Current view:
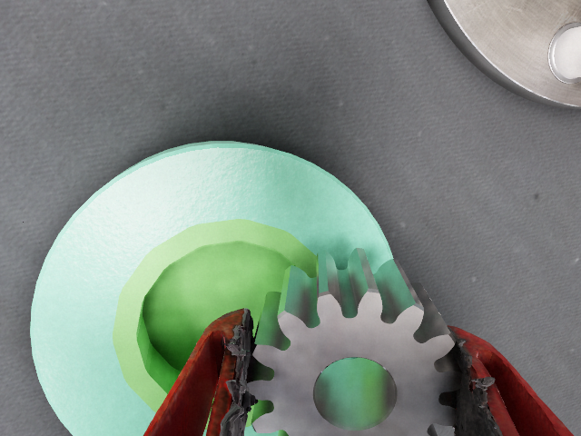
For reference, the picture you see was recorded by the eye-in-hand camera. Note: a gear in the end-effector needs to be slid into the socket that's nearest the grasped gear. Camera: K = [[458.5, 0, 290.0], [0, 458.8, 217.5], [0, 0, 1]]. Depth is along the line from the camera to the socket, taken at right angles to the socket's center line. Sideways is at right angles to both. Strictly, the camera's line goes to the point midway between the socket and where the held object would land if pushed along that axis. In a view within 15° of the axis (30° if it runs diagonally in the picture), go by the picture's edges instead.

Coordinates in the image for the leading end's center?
(345, 330)
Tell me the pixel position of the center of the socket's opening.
(231, 329)
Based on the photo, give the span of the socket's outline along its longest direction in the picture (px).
184 px
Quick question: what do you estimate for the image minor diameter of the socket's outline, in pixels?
166 px
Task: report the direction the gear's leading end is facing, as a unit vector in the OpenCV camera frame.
[0.05, -0.24, 0.97]
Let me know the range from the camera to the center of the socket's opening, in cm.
12.1 cm
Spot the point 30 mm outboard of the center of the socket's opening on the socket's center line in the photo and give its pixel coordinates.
(246, 394)
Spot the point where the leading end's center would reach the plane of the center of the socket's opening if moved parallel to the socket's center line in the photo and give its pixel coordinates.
(331, 312)
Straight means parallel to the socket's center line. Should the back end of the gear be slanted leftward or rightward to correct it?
It should be slanted rightward.
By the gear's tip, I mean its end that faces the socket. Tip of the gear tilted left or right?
Right
